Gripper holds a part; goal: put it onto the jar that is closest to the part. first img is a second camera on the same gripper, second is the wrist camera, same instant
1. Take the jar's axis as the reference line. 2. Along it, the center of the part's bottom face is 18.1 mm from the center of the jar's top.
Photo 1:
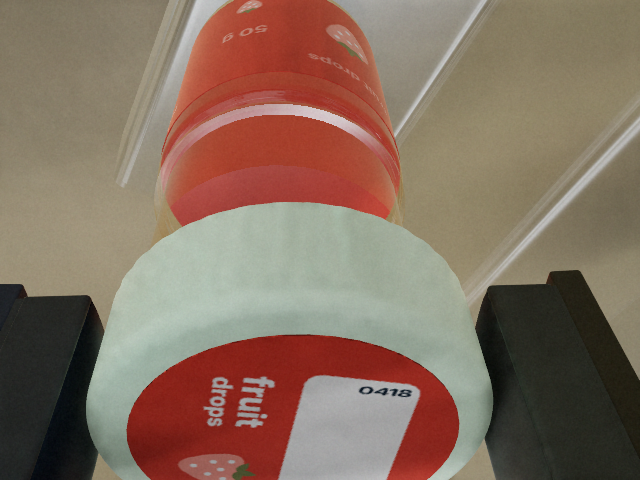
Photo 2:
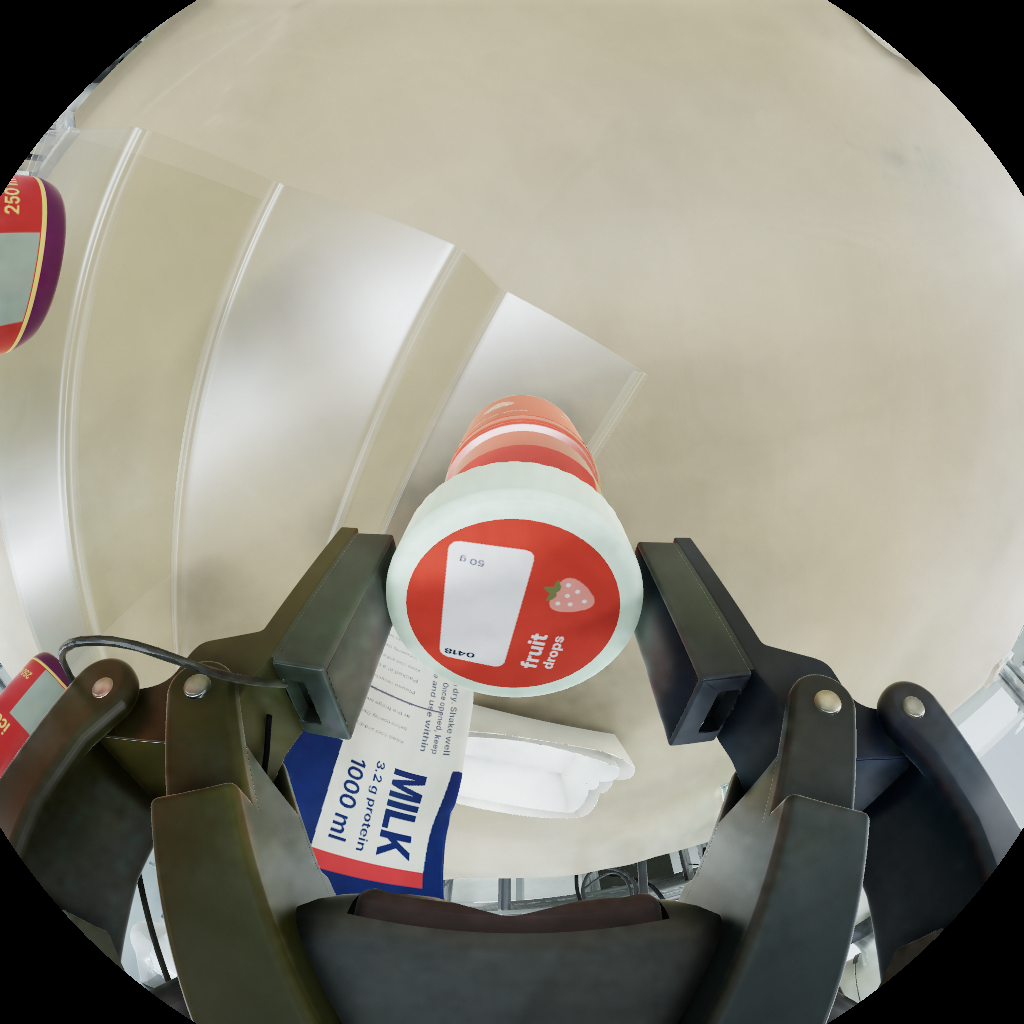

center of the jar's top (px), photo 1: (280, 273)
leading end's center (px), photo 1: (292, 340)
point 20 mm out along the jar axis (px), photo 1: (277, 361)
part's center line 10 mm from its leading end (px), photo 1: (292, 393)
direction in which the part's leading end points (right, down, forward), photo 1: [-0.04, -0.64, 0.76]
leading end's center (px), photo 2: (515, 570)
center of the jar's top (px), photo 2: (523, 527)
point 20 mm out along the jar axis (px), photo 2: (525, 565)
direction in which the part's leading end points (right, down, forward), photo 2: [0.02, -0.42, 0.91]
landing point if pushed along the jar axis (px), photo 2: (514, 536)
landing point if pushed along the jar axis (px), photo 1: (292, 263)
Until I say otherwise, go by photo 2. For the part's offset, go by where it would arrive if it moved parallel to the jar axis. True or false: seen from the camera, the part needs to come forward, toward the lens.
True
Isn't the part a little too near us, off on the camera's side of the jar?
No
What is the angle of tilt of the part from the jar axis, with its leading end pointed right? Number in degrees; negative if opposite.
0.8
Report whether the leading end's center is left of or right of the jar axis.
left
